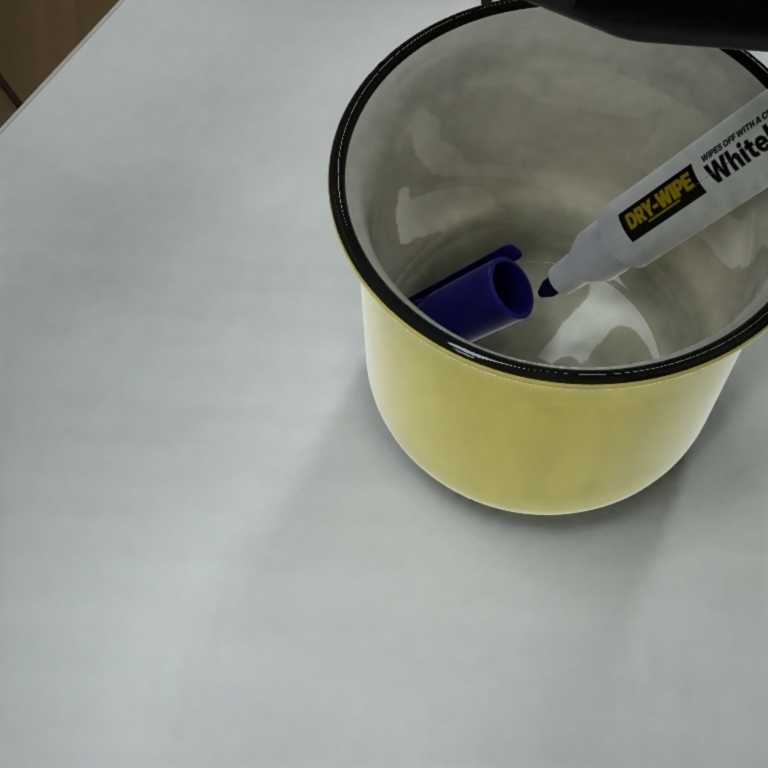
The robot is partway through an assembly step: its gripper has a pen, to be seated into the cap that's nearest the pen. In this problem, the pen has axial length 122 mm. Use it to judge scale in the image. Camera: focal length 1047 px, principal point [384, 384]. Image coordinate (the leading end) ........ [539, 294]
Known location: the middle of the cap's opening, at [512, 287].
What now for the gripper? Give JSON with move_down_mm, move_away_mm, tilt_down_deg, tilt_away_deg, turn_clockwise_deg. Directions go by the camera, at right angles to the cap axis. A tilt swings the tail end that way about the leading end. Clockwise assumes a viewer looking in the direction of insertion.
{"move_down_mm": -4.3, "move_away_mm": -0.9, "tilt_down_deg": 7, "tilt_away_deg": 7, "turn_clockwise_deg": 0}
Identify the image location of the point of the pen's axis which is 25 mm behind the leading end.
[614, 243]
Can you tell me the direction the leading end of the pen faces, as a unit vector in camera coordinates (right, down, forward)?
[-0.52, 0.37, 0.77]
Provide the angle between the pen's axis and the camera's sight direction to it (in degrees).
49
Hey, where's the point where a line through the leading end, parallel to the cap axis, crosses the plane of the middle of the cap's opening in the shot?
[522, 302]
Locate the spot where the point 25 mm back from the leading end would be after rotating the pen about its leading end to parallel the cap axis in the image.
[628, 252]
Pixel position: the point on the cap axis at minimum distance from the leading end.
[529, 278]
